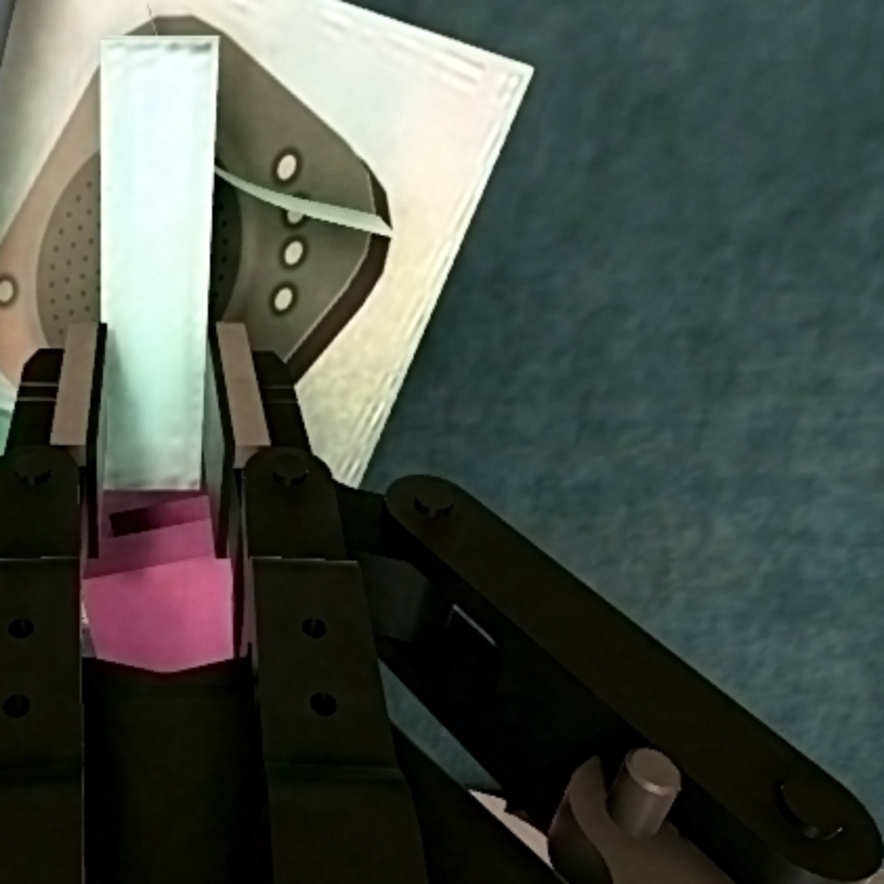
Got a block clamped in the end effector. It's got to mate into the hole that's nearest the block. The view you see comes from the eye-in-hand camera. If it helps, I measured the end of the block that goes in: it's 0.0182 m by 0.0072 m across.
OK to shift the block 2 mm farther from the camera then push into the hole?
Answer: Not yet. That move goes the wrong way. Tilt the block's tail end 11° left and 2° farther from the camera, pivoting on its leading end. Turn it 6° counterclockwise, as seen from its tail end. Shift the block 2 mm closer to the camera. Then push it straight in.
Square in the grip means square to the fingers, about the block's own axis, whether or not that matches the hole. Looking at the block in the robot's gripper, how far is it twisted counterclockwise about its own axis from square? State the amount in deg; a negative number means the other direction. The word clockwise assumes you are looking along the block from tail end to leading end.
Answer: -5
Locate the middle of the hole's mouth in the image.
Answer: (160, 516)
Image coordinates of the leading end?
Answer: (152, 483)
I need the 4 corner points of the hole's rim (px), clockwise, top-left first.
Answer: (108, 514), (210, 494), (214, 517), (107, 538)
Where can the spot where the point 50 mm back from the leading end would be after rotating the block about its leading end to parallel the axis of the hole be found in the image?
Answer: (95, 224)
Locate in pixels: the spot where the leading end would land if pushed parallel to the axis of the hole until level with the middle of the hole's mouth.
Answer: (158, 510)
